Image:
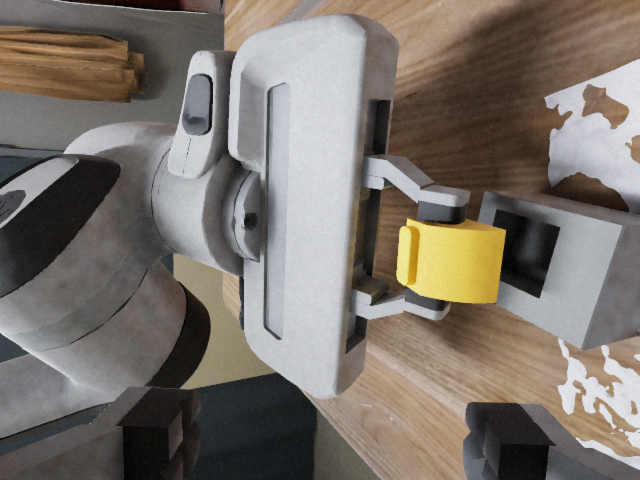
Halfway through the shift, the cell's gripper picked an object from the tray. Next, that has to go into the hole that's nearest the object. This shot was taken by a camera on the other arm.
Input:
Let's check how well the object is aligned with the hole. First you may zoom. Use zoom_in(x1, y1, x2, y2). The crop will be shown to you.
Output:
zoom_in(370, 160, 580, 370)
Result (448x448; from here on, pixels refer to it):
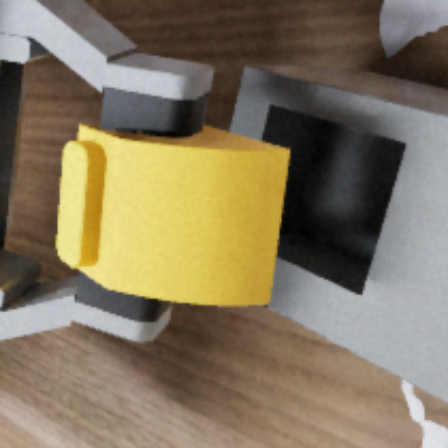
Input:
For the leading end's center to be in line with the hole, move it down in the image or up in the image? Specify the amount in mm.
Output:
1 mm up
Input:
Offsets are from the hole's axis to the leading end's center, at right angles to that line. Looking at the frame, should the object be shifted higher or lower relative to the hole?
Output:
Higher
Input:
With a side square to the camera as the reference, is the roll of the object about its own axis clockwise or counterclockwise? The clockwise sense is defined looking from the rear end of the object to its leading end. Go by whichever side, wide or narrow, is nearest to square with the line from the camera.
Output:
clockwise
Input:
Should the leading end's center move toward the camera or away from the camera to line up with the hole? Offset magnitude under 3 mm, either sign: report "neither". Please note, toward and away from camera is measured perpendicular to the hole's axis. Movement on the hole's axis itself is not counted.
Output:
toward
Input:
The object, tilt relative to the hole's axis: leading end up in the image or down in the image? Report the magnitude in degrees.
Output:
1 deg down
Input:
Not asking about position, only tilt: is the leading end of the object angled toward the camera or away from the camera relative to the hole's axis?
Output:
toward
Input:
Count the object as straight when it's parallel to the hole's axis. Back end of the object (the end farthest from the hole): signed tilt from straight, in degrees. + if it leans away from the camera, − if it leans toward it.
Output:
12°
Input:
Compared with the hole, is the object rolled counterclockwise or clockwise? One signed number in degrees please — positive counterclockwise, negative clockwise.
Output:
+5
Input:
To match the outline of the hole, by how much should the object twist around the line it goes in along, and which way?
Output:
Clockwise, 5°.
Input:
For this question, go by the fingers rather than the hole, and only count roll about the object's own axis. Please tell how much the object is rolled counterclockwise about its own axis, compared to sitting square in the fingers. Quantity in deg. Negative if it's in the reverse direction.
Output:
+6
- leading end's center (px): [229, 207]
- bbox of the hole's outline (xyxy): [237, 103, 406, 296]
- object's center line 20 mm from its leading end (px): [147, 211]
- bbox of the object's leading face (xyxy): [179, 121, 291, 304]
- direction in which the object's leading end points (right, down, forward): [0.96, -0.03, 0.27]
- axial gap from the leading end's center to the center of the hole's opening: 20 mm
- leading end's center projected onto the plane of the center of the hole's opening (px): [293, 202]
